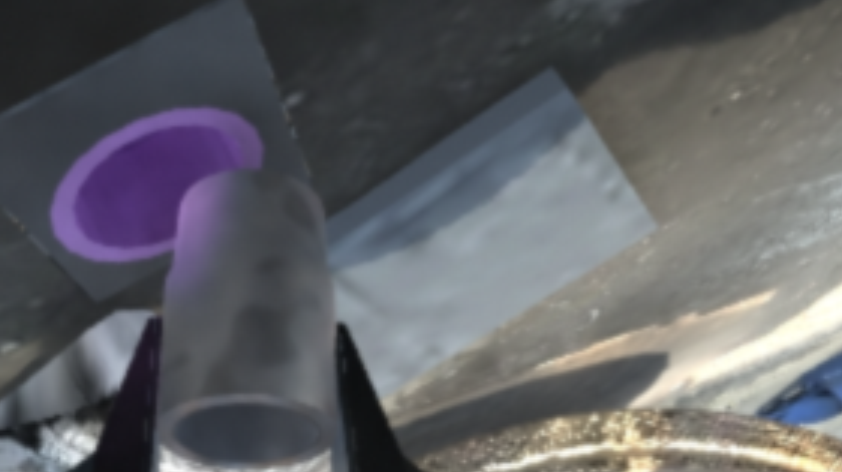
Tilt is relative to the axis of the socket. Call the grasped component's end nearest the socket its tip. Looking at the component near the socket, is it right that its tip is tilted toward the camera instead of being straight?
No
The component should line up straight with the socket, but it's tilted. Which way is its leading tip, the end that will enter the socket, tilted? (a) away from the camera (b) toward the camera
a
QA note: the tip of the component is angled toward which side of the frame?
Right
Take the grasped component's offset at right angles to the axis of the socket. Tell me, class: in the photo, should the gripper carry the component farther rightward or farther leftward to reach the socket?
It should carry it farther leftward.
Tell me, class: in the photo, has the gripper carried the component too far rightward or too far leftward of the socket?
It has carried it too far rightward.
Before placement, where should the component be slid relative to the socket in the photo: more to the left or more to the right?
It should be slid more to the left.
